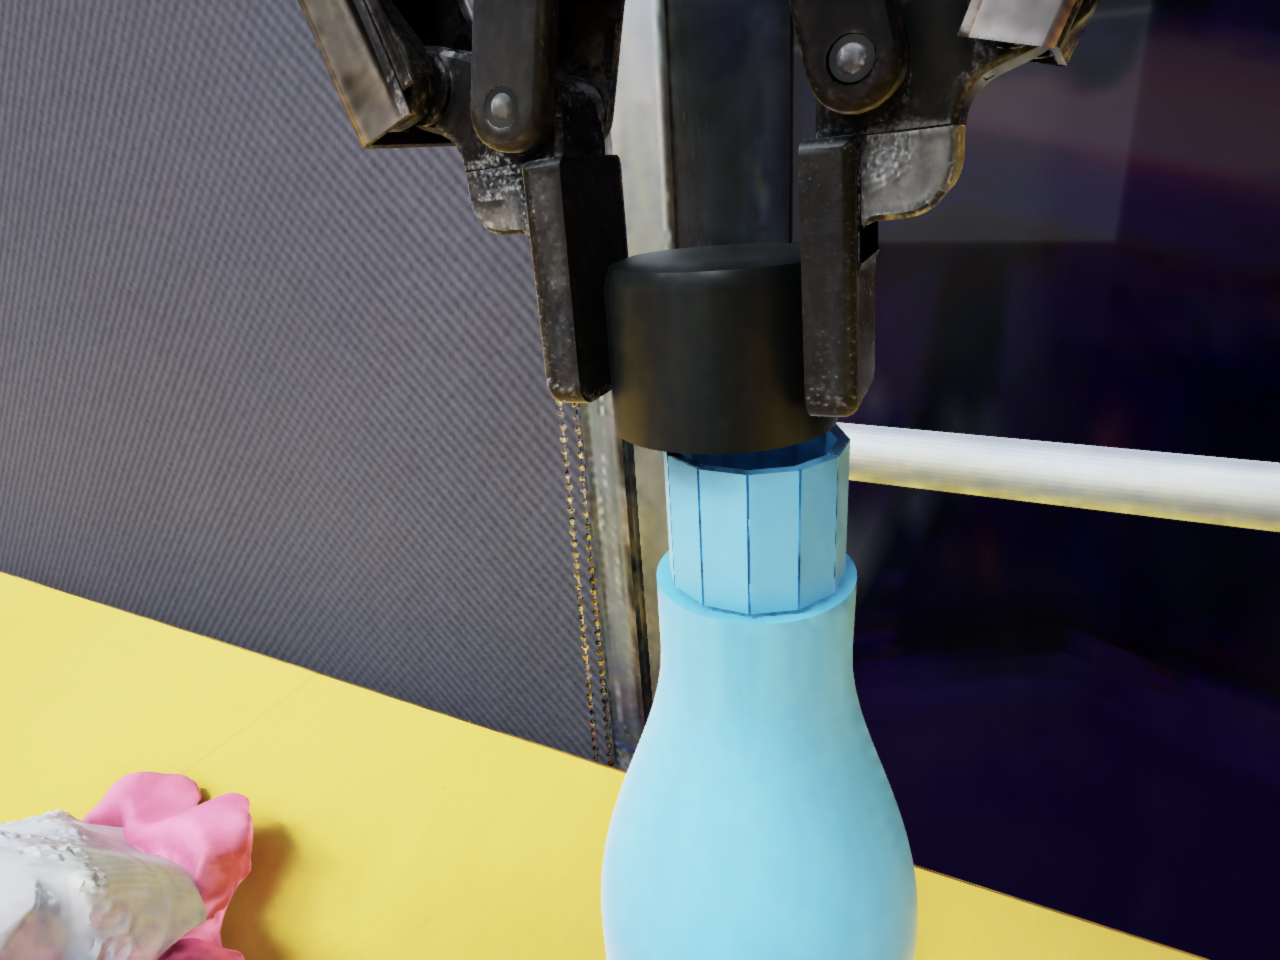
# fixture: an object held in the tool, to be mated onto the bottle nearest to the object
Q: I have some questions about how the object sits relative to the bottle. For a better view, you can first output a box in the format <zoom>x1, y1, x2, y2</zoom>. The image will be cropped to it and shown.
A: <zoom>450, 100, 930, 580</zoom>
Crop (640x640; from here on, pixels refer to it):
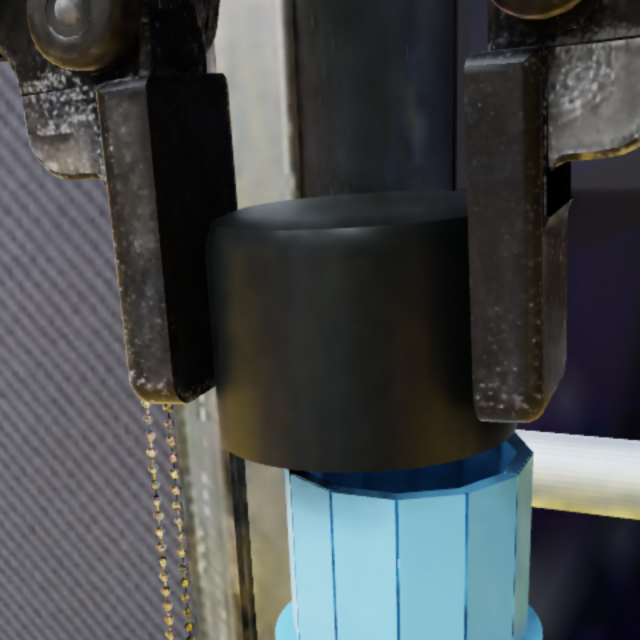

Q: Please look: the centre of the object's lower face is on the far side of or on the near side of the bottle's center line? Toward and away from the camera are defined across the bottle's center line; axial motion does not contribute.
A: Near side

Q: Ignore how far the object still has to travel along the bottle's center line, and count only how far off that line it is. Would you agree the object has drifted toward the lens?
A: Yes

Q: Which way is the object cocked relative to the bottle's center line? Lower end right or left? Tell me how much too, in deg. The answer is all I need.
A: 1° right

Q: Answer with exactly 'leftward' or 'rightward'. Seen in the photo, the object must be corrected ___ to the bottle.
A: rightward

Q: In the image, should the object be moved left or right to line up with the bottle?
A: Right

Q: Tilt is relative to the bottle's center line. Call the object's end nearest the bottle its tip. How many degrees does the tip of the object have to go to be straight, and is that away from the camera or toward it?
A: 3°, away from the camera
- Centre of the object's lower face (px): [366, 427]
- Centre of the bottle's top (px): [405, 451]
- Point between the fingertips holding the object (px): [352, 401]
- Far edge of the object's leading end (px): [367, 392]
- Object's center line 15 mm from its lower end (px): [361, 310]
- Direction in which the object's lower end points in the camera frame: [0.07, 0.94, 0.33]
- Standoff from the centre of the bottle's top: 3.6 mm
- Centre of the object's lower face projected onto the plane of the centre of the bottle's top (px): [366, 454]
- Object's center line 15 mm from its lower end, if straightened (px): [363, 312]
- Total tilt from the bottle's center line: 3°
